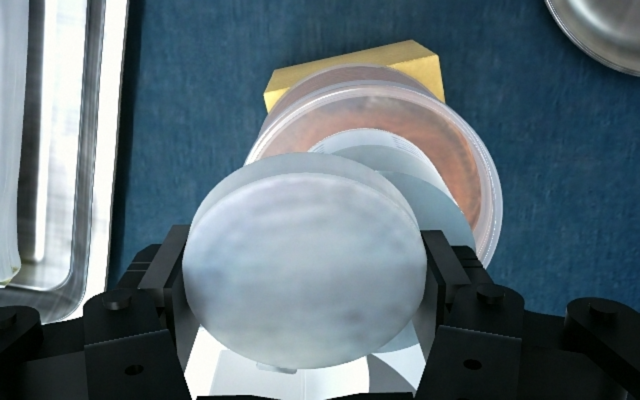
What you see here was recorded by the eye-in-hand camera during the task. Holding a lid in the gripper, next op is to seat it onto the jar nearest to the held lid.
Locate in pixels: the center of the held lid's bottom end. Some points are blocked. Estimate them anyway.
(305, 254)

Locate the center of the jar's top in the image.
(375, 267)

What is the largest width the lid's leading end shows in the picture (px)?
232

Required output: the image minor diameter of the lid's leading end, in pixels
188

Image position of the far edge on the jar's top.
(382, 354)

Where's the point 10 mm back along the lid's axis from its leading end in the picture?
(305, 282)

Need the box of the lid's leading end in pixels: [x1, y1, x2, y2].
[188, 151, 420, 339]

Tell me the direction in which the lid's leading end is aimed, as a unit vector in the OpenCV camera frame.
[-0.03, -0.52, 0.85]

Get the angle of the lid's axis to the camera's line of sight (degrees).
36

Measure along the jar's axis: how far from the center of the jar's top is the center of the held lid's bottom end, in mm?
7 mm

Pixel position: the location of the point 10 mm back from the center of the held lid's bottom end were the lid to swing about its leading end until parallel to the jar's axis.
(304, 274)

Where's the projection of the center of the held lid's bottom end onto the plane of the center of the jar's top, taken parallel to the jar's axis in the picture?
(305, 242)

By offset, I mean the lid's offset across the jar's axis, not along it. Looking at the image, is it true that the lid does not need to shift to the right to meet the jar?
No

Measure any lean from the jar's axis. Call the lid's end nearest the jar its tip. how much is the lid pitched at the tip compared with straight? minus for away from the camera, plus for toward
+12°

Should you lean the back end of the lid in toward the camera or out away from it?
toward

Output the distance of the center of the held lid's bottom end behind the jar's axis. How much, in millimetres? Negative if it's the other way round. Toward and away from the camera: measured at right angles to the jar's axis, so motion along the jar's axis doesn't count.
-8
